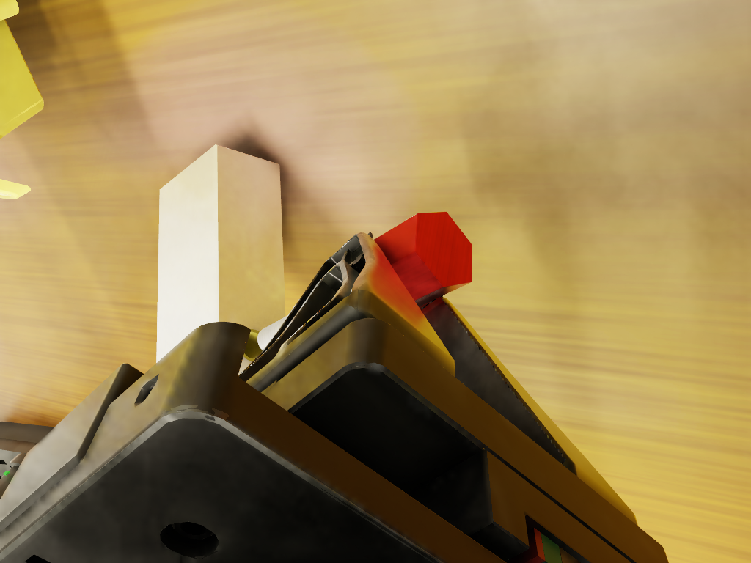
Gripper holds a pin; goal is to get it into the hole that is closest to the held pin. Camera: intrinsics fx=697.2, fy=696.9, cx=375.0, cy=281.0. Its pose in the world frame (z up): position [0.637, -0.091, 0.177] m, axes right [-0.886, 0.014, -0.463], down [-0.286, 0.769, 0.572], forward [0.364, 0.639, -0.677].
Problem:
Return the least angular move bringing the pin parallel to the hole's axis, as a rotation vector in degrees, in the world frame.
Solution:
[-1, 1, -4]

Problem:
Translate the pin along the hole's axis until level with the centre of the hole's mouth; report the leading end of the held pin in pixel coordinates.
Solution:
x=252, y=347

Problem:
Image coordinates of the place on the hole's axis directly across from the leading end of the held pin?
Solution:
x=267, y=339

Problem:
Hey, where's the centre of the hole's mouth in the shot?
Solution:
x=253, y=345

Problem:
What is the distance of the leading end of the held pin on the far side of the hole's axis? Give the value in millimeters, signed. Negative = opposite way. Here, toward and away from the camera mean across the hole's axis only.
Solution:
-0.6

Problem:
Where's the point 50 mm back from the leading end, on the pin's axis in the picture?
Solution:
x=368, y=288

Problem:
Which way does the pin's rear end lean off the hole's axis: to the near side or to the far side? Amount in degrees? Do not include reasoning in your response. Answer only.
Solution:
near side, 1°

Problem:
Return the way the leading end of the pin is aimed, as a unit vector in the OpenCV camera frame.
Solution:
[-0.64, 0.34, 0.69]

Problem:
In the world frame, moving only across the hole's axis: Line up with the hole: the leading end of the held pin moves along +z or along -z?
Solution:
-z

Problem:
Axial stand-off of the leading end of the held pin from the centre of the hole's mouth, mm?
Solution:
7.9 mm

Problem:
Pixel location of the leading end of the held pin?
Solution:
x=266, y=342

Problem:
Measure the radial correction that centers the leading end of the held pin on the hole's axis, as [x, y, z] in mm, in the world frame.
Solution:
[0.2, -0.2, -0.8]

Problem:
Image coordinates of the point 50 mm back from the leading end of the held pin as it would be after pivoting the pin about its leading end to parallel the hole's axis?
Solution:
x=375, y=300
